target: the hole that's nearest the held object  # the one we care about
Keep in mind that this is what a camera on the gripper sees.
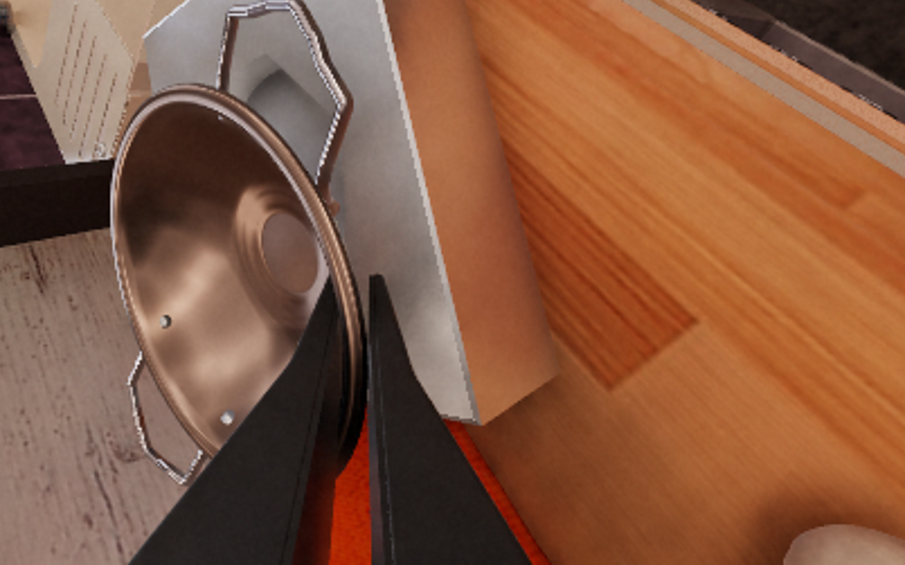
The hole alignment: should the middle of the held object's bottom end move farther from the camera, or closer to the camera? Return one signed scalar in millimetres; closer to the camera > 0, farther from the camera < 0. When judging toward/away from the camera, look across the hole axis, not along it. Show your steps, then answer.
Leading end at (291, 252), hole at (255, 191)
Gap along the axis ≈ 15.1 mm
Pushed straight in, it lands at (330, 241)
Its miss has a component of 62.4 px closer to the camera
Scale that way ≈ 1.94 px/mm
Offset = 62.4 / 1.94 = 32.2 mm
=> -32.2
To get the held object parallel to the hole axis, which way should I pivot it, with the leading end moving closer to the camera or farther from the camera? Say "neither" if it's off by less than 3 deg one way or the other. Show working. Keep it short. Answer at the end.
Leading end at (291, 252)
30 mm back along its center line: (202, 287)
If it were straight, that would be at (199, 276)
The difference has a component of 0.4 px closer to the camera
At about 1.98 px/mm, that's 0.4 / 1.98 = 0.2 mm
Its back end leans asin(0.2 / 30) = 0° that way
=> neither
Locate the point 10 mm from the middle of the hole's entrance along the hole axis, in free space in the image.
(231, 195)
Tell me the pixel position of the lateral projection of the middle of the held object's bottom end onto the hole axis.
(219, 198)
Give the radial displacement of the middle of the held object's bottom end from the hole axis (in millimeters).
38.1
